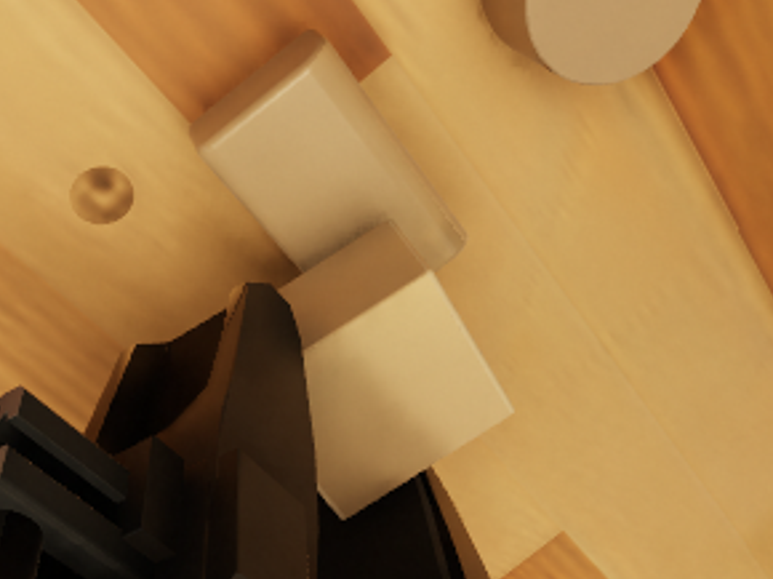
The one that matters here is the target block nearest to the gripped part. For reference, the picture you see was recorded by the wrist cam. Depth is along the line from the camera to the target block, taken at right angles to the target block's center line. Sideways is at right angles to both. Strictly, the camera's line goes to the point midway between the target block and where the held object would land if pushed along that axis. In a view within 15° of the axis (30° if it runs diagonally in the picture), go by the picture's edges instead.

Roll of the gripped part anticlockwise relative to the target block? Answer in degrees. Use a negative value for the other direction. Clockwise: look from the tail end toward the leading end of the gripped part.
-6
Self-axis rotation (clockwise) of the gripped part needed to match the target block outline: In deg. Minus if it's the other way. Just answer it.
-6
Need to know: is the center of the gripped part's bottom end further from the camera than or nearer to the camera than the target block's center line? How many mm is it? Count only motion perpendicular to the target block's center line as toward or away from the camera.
18.0 mm further
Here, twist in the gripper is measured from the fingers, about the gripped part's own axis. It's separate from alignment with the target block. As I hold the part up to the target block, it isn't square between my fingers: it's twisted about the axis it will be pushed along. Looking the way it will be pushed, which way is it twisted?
Clockwise
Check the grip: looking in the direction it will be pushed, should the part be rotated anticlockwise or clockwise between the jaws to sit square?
It should be rotated anticlockwise between the jaws.
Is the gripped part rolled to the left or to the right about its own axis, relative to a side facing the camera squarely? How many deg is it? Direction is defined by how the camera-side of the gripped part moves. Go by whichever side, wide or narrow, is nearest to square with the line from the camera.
5 deg left
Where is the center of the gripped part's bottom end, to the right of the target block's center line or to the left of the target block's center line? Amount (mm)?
10.0 mm left
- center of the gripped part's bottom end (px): (347, 336)
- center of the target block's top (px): (343, 205)
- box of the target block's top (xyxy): [195, 49, 470, 337]
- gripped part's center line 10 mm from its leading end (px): (368, 375)
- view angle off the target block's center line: 31 deg
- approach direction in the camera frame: [-0.27, -0.44, 0.86]
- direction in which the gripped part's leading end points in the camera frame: [-0.25, -0.45, 0.86]
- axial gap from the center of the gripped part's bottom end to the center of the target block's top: 2.1 mm
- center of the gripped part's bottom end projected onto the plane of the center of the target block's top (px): (342, 329)
